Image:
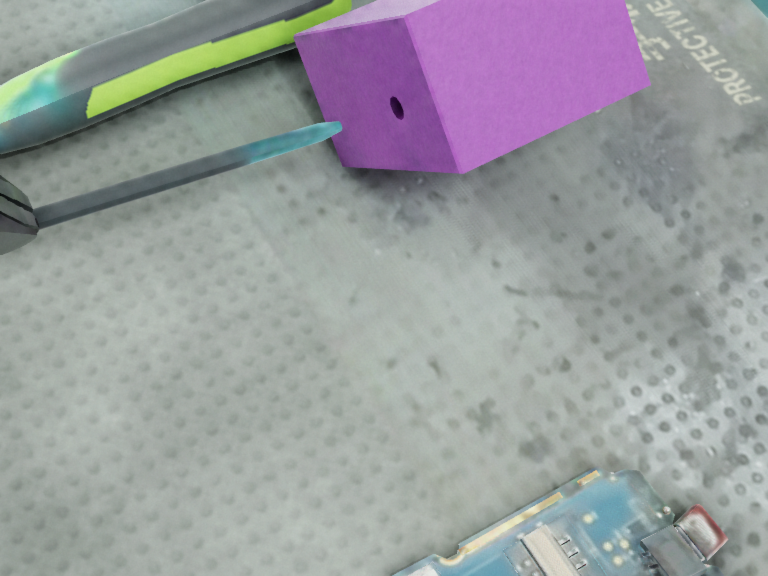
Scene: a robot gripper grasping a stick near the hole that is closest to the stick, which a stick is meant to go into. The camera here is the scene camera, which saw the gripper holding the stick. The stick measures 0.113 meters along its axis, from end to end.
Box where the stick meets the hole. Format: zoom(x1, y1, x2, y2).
zoom(170, 0, 440, 270)
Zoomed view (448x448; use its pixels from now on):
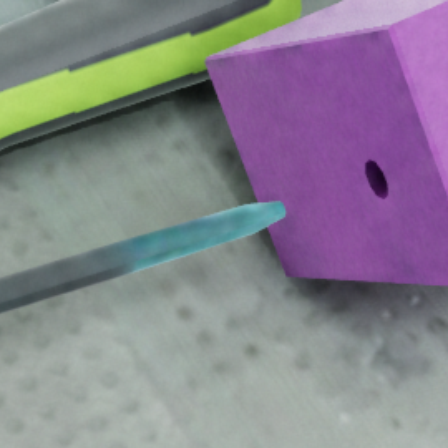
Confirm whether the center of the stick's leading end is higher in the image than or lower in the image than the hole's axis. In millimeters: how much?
1 mm higher
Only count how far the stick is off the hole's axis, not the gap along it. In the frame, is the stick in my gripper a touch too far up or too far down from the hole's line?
up
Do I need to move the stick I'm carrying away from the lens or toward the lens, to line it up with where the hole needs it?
I need to move it toward the lens.
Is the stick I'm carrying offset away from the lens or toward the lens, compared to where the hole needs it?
It's offset away from the lens.
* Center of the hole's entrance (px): [376, 179]
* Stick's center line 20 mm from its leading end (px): [126, 257]
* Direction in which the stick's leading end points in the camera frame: [0.87, -0.32, 0.38]
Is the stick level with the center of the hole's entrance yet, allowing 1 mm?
No
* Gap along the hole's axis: 10 mm
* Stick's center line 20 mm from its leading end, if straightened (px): [131, 275]
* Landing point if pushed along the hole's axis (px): [354, 177]
